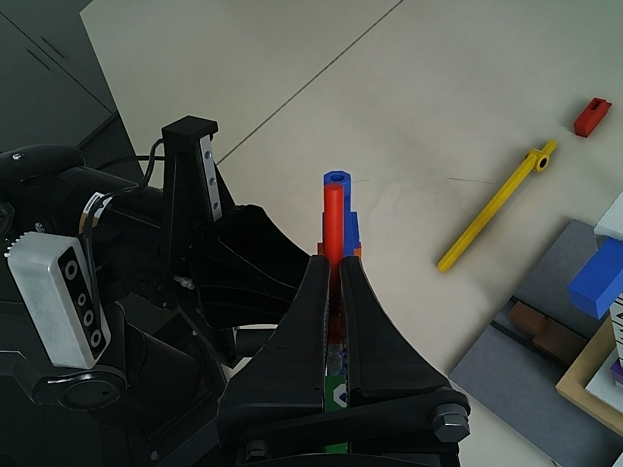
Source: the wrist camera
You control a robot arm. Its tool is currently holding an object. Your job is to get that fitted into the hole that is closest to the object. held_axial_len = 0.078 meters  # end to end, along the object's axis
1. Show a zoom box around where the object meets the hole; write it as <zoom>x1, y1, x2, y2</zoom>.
<zoom>260, 290, 400, 430</zoom>
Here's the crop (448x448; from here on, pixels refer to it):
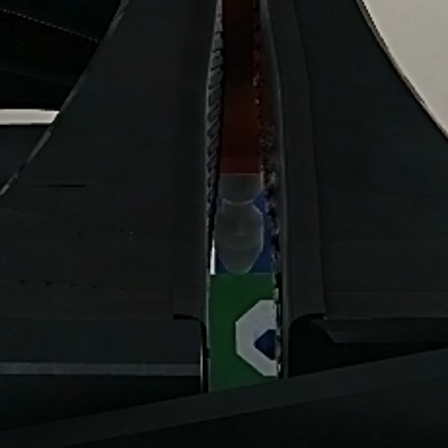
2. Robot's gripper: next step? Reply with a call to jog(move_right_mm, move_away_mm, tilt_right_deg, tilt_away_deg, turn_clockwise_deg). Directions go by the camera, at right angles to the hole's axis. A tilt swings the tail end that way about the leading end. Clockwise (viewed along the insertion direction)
jog(5.3, -1.2, 0, -9, 0)
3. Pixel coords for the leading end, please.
(238, 266)
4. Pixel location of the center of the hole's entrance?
(280, 337)
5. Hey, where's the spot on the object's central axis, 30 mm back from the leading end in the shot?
(237, 63)
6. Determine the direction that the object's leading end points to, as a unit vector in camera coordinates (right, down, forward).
[0.02, 0.89, 0.46]
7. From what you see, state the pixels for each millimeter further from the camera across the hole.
6.8
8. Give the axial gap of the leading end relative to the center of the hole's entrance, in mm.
12.2 mm
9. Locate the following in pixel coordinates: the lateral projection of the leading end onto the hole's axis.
(281, 275)
